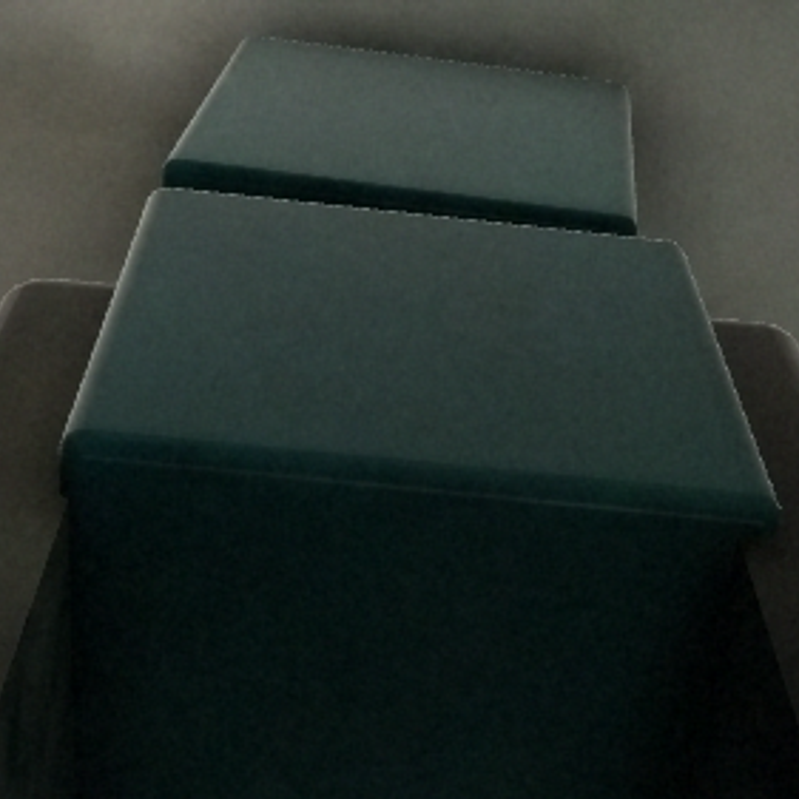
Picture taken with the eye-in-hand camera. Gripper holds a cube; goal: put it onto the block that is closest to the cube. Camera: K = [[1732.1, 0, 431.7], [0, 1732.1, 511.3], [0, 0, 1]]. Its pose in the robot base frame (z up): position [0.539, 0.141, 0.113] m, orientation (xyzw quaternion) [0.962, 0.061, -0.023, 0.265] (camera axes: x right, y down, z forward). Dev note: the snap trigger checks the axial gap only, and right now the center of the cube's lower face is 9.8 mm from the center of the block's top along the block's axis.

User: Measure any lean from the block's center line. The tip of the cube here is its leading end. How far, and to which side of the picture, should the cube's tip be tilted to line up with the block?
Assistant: 5° to the right

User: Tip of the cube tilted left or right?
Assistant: Left

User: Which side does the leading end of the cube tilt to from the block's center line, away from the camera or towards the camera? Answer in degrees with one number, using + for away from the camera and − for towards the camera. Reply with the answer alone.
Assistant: 1

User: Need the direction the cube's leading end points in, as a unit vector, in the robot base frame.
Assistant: [-0.09, -0.01, -1.00]

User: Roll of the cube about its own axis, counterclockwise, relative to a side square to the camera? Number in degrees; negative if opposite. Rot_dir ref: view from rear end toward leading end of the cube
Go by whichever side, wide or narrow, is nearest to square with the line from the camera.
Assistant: -6

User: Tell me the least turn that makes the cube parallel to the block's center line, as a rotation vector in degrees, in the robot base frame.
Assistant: [1, -5, 0]

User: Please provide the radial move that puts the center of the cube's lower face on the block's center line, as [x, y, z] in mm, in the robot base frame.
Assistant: [-1.5, -2.9, 0.0]

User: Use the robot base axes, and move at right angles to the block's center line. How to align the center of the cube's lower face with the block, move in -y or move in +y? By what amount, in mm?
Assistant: -y, 3 mm

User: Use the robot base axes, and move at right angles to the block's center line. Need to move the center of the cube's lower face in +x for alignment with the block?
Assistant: No

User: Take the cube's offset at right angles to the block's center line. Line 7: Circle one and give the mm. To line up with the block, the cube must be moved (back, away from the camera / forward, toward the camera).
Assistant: Back, away from the camera, 3 mm

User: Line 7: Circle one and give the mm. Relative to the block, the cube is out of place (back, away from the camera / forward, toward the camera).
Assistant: Forward, toward the camera, 3 mm

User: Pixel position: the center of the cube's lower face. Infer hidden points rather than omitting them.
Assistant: (392, 447)

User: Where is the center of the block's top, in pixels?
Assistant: (377, 405)

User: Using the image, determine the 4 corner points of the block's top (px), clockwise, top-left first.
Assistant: (156, 158), (643, 220), (571, 622), (146, 566)

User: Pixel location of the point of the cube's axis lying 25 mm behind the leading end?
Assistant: (389, 757)

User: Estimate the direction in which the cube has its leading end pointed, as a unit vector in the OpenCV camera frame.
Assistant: [-0.02, -0.51, 0.86]

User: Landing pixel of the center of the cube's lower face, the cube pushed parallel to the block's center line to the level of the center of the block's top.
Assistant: (409, 362)
